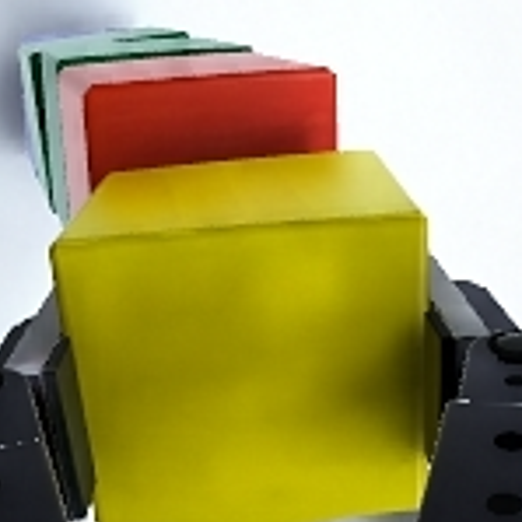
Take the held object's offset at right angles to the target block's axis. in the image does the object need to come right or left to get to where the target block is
left
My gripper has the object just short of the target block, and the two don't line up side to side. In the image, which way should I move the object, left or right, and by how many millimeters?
Left, 3 mm
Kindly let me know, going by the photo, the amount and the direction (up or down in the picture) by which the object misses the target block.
Down, 15 mm
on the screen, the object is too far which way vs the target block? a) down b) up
a
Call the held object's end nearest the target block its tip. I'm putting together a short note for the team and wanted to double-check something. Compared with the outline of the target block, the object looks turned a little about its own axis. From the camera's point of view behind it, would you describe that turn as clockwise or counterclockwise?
Counterclockwise
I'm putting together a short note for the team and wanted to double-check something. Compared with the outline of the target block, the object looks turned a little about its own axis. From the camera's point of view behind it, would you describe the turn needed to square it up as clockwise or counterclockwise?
Clockwise
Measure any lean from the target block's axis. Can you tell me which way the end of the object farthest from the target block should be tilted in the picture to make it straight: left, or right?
Right
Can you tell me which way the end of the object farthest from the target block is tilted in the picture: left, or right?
Left
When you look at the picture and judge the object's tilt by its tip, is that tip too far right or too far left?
The tip is too far right.
